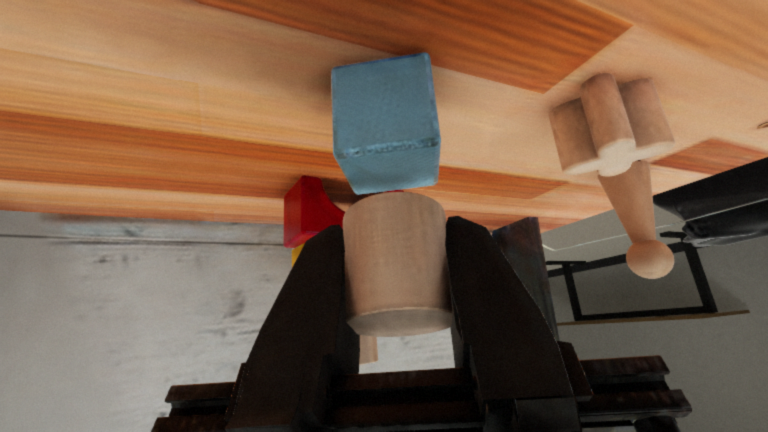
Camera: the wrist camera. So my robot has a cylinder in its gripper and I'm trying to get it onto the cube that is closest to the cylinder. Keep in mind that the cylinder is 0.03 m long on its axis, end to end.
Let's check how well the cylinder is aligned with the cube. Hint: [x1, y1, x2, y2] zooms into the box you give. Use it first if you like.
[210, 152, 490, 432]
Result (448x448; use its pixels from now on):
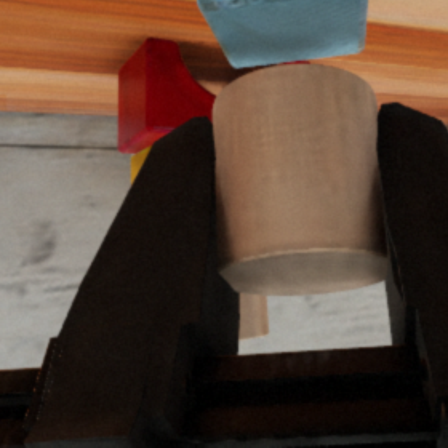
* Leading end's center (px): (294, 106)
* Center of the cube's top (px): (290, 34)
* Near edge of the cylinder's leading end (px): (290, 61)
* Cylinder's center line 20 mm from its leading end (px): (301, 214)
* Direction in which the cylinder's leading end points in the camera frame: [-0.05, -0.87, 0.49]
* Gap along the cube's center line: 14.2 mm
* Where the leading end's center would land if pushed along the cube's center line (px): (287, 33)
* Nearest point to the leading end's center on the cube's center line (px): (297, 106)

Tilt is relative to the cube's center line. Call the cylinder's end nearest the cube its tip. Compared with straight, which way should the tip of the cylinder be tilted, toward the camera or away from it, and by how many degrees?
Toward the camera, 12°
